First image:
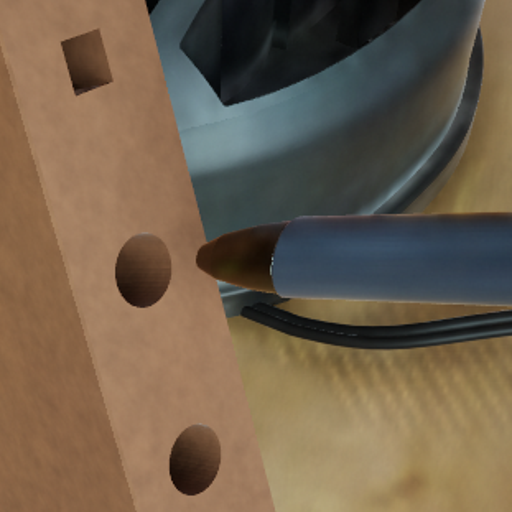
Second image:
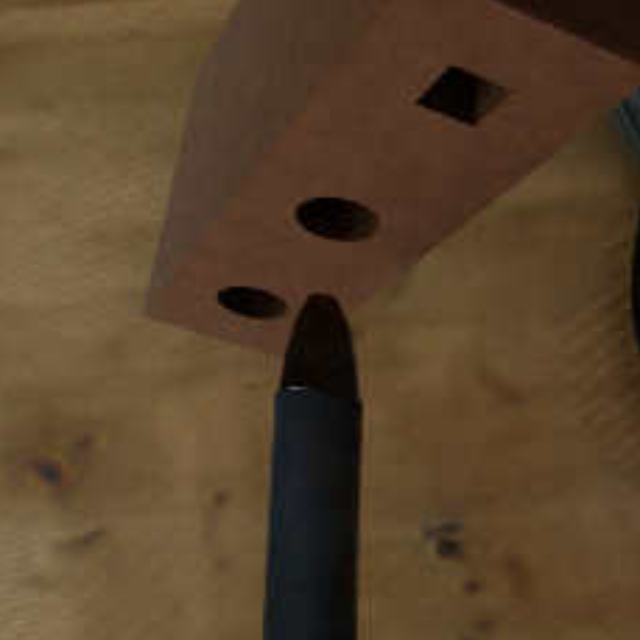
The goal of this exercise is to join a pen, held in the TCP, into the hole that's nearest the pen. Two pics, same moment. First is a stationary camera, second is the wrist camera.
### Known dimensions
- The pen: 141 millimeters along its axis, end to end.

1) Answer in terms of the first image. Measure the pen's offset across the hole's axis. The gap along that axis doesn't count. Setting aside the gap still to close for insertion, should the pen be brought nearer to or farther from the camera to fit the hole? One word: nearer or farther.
farther

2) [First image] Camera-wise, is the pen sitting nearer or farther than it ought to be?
nearer

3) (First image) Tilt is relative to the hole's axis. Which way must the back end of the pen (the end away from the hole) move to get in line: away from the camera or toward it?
Toward it
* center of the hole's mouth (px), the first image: [144, 270]
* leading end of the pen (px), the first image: [201, 257]
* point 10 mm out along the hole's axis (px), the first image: [200, 269]
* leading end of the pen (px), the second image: [322, 294]
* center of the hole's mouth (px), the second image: [337, 220]
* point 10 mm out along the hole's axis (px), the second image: [327, 290]
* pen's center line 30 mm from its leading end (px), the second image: [312, 555]
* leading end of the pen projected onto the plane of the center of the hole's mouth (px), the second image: [334, 209]
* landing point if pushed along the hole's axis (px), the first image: [133, 259]

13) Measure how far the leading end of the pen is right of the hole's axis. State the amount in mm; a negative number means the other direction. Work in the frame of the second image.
-1

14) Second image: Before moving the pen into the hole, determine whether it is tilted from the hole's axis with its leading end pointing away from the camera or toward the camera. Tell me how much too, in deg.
toward, 7.3°

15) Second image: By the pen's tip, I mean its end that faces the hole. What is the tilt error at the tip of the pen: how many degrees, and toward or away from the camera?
7.3° toward the camera
